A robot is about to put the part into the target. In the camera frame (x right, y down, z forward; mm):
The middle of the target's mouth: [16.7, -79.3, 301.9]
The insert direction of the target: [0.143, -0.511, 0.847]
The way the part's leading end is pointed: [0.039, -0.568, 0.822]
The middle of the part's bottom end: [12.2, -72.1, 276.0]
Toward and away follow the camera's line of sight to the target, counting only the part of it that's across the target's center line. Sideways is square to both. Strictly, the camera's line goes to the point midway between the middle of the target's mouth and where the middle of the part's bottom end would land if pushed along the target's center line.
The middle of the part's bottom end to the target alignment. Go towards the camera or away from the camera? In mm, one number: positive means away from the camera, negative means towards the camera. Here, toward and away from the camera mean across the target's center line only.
7
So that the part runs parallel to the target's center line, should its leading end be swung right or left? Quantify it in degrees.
right, 7°
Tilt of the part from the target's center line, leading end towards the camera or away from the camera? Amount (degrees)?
towards, 2°
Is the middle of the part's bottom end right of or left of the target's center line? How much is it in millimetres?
left, 3 mm
